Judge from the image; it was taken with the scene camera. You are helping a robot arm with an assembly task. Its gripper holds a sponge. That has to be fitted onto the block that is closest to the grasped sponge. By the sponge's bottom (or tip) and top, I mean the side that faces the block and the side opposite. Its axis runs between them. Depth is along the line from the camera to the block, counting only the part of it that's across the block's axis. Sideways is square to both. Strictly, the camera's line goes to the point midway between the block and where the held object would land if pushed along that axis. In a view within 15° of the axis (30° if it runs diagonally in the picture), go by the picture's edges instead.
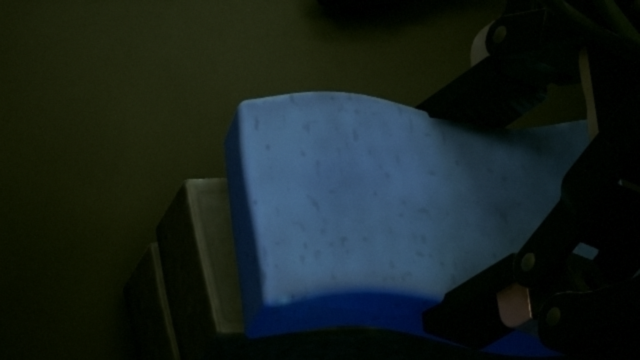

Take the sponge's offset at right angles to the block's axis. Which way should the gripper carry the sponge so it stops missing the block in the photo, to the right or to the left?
It should carry it to the left.
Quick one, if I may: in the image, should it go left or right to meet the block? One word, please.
left
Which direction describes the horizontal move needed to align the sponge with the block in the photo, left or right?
Left
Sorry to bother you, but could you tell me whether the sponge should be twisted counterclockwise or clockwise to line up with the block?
Counterclockwise
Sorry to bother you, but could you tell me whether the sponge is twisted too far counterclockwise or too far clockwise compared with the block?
Clockwise
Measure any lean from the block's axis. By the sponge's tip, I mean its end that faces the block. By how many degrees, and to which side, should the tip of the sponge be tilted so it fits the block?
4° to the left
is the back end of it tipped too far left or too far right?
left
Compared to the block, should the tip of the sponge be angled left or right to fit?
Left.
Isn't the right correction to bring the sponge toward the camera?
No
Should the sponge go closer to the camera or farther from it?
Farther
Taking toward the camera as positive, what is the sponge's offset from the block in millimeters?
1.5 mm
